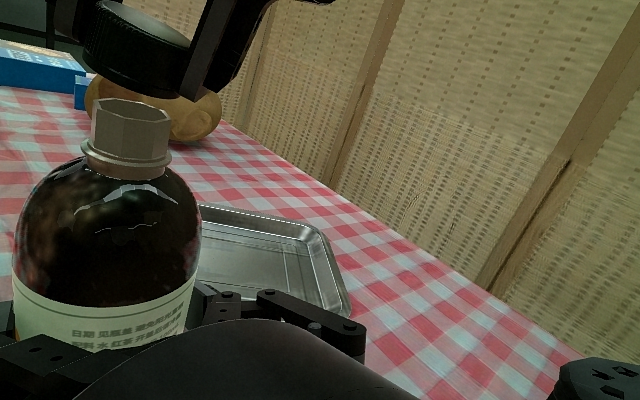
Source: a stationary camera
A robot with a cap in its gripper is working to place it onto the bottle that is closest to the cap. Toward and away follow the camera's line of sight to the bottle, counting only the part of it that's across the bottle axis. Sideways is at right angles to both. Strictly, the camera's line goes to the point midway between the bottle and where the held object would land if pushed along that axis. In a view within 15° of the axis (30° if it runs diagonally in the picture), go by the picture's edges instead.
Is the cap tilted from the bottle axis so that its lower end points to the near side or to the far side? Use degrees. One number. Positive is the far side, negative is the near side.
8

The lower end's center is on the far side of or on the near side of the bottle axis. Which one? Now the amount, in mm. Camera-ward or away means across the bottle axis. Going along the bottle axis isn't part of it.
near side, 1 mm

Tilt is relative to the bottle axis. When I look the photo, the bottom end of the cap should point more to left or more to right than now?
right

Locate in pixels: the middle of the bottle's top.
[133, 109]

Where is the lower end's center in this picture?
[135, 75]

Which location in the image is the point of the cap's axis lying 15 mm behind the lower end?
[149, 32]

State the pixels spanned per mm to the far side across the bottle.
0.8

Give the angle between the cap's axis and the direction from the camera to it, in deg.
72 deg

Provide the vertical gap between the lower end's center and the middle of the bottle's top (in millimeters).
12 mm

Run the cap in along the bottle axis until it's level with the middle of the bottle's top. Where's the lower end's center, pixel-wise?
[131, 109]

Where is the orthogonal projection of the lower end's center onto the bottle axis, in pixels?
[137, 75]

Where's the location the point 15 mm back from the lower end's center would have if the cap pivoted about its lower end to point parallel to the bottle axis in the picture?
[140, 27]
